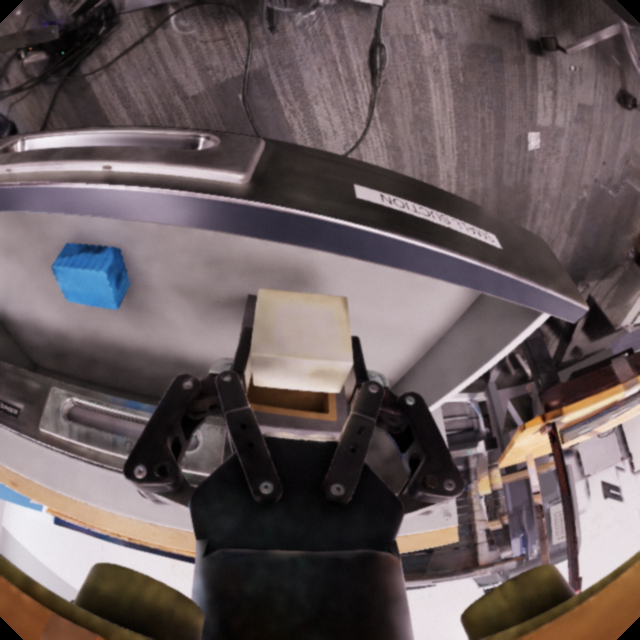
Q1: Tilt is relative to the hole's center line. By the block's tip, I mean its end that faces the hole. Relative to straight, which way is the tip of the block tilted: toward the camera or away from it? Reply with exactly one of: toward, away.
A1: away
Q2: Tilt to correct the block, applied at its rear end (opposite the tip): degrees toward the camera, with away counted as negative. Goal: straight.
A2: -5°
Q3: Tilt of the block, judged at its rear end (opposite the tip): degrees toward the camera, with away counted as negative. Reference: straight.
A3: 5°
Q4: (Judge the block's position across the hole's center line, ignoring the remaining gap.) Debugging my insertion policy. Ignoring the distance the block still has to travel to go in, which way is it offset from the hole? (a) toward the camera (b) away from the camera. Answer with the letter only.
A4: b
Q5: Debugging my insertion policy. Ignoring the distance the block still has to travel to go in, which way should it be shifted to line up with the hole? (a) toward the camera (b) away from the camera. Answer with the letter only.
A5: a
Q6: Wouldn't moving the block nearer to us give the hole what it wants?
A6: Yes
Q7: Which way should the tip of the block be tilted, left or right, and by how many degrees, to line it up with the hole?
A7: Left, 6 degrees
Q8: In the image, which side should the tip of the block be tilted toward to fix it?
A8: Left
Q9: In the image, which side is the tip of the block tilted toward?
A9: Right
